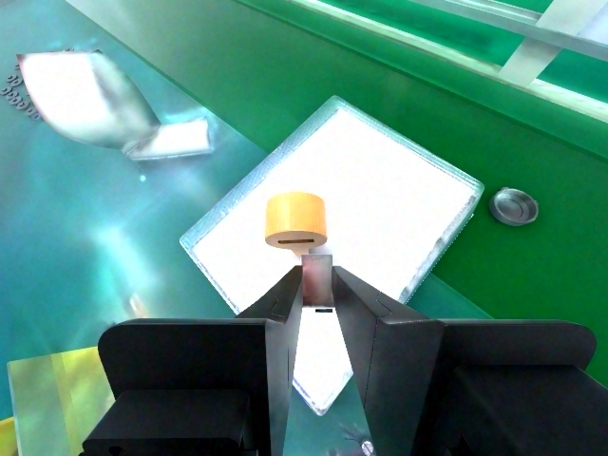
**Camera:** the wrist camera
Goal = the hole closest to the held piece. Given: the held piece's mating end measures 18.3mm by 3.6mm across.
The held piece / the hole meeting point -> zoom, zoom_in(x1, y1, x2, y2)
zoom_in(240, 190, 380, 330)
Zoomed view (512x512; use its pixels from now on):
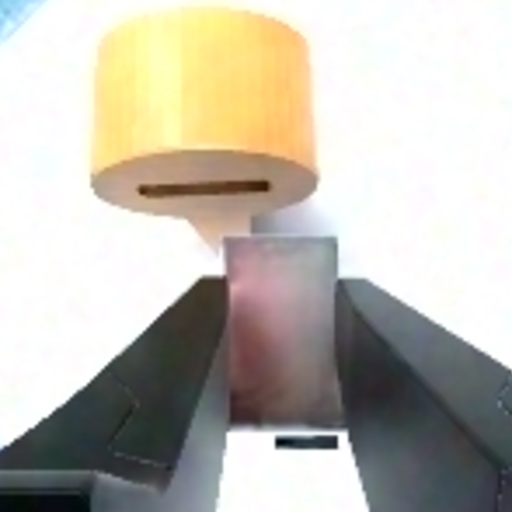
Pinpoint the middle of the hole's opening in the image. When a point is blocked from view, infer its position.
(205,189)
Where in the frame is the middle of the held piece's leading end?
(277,236)
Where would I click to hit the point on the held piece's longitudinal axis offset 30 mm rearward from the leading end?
(283,444)
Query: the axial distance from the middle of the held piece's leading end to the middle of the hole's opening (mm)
7 mm
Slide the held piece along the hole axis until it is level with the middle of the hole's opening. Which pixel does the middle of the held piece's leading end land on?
(275,192)
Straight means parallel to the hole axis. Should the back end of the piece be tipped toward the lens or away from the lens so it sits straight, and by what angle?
Away from the lens, 3°
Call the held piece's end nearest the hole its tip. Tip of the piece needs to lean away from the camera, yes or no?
No
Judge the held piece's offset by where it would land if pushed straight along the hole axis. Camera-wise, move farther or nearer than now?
Nearer
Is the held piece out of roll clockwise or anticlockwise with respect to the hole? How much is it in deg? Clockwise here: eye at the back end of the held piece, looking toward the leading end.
Clockwise, 5°
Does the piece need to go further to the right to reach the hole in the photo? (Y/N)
N
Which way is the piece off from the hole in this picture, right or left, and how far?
Right, 11 mm
